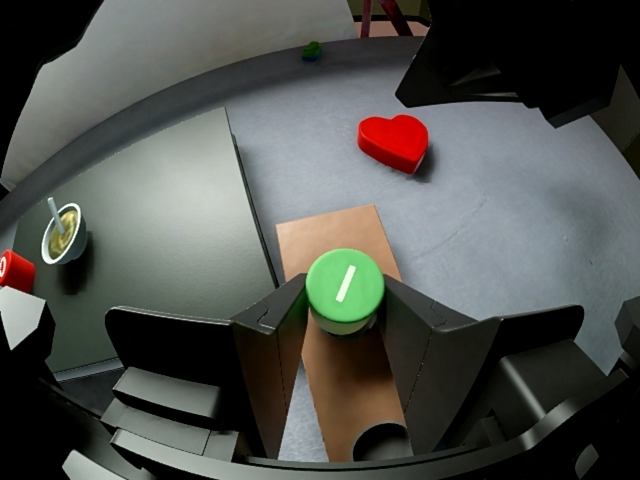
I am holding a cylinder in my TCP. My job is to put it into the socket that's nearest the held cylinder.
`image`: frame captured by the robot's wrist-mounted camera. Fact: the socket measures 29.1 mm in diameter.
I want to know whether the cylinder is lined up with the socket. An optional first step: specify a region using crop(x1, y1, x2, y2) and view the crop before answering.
crop(280, 220, 430, 370)
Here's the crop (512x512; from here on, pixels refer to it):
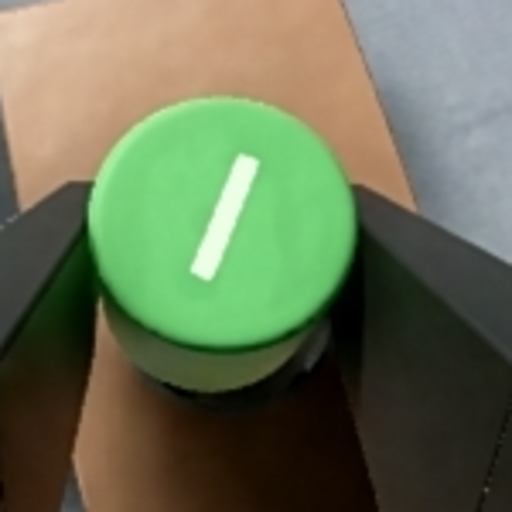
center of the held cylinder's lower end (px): (208, 287)
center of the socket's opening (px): (228, 299)
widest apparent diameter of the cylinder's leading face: 214 px
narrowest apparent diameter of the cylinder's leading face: 204 px
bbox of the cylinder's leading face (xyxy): [100, 187, 314, 392]
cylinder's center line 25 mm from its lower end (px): (223, 226)
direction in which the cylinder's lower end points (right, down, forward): [0.01, 0.48, 0.88]
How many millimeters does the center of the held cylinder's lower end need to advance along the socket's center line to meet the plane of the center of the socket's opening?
Can't tell exactly from nearly end-on: probably 0 to 13 mm. A side view would settle it.
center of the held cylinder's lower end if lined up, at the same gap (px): (230, 294)
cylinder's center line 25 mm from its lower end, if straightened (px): (222, 237)
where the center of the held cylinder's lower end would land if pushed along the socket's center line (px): (207, 292)
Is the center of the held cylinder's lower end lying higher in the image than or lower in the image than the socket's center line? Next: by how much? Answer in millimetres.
higher, 1 mm
